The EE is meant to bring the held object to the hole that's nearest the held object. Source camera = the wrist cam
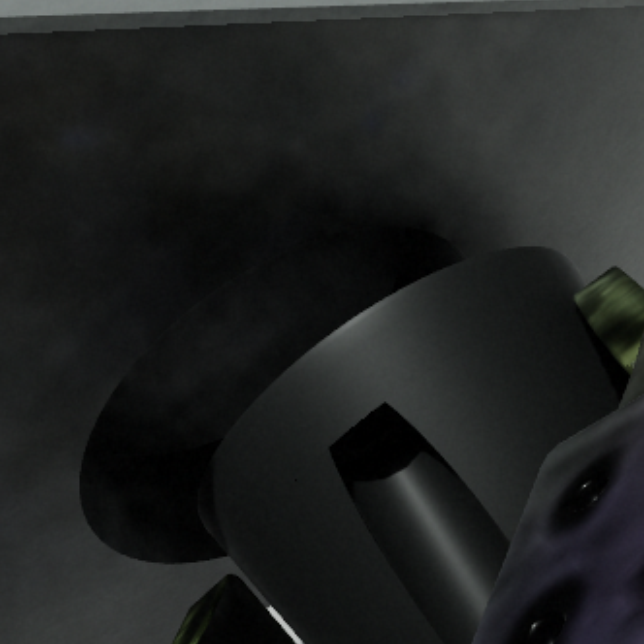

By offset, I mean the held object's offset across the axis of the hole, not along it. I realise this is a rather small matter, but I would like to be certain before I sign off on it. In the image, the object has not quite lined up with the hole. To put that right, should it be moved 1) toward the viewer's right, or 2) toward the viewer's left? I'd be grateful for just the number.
2
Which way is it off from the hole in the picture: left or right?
Right
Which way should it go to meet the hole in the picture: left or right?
Left
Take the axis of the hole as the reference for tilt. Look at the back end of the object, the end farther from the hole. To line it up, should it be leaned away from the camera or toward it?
Toward it
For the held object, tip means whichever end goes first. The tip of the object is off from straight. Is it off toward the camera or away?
toward
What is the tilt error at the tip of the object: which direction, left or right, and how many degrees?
Right, 4°
